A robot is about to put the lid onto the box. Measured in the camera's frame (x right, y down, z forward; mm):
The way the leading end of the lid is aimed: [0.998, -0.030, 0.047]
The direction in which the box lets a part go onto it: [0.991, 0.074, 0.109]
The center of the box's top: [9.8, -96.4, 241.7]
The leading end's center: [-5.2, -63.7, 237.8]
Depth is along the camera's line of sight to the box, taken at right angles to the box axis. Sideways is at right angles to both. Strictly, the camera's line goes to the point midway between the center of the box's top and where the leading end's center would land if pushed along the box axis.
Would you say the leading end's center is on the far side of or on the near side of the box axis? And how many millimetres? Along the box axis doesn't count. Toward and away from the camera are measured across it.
13.1 mm to the near side
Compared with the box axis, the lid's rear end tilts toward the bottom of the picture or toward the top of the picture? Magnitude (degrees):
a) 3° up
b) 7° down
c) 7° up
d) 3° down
b
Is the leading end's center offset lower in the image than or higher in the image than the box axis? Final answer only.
Lower
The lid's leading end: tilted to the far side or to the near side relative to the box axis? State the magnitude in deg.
1° to the near side
